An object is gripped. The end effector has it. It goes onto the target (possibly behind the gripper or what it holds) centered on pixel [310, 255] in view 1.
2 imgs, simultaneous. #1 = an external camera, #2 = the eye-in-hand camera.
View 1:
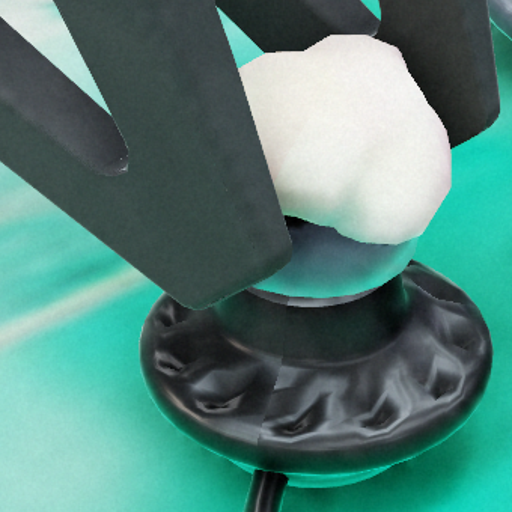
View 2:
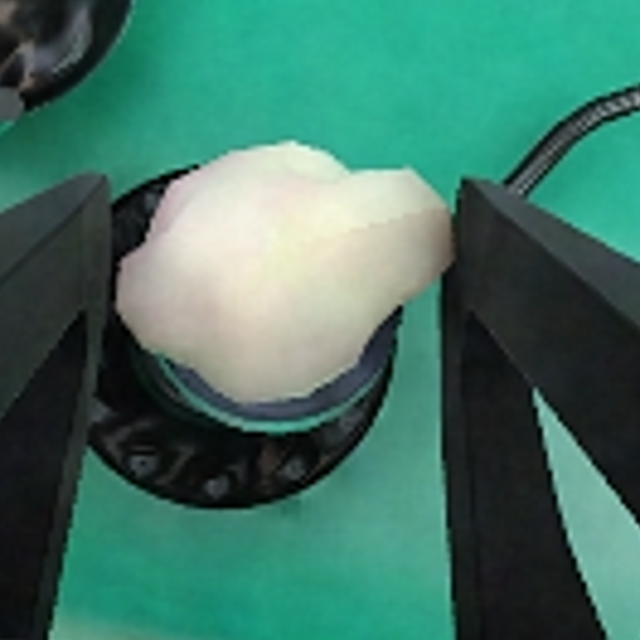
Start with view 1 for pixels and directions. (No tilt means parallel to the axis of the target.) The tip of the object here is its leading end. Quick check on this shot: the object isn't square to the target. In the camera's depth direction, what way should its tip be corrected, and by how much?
Toward the camera, 6°
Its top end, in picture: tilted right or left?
right
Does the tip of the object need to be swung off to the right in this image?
Yes.
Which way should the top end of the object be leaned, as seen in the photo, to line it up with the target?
Left
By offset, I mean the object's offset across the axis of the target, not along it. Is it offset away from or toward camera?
Toward
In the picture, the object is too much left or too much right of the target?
Too much left
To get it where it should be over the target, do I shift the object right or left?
right
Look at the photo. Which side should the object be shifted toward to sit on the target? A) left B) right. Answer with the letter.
B
